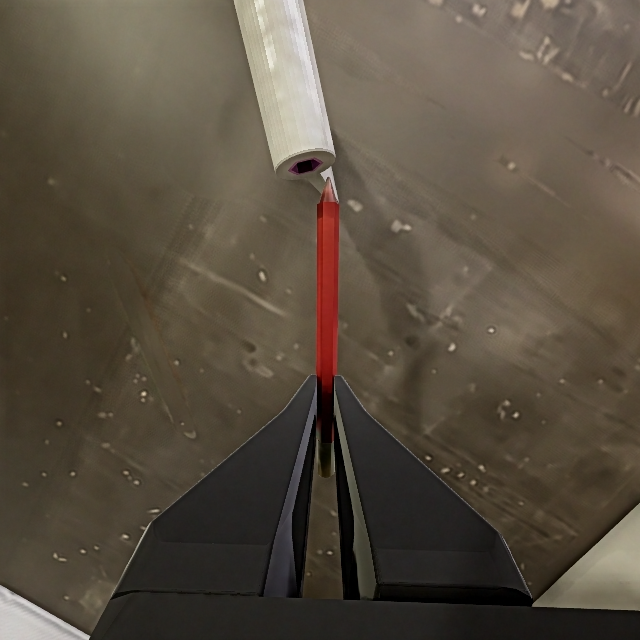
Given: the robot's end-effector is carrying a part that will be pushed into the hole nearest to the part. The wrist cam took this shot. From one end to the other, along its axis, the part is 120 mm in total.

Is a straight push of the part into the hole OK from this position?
Not yet. Swing the part's back end 13 degrees right and 2 degrees away from the camera, pivoting on its leading end. Shift the part 7.2 mm left and 7.1 mm toward the camera. Then push it straight in.
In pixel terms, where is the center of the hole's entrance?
(305, 166)
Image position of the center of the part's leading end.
(328, 176)
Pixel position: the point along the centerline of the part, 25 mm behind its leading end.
(327, 245)
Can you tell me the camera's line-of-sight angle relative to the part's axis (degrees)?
70 degrees
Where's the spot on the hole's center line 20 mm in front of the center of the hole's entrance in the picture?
(318, 225)
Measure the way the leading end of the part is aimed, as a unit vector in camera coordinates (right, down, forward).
[0.01, -0.99, -0.13]
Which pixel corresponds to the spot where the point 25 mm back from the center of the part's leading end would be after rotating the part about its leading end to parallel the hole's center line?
(343, 244)
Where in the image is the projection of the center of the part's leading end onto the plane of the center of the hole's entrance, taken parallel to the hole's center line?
(326, 168)
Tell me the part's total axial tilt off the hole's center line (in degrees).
14 degrees
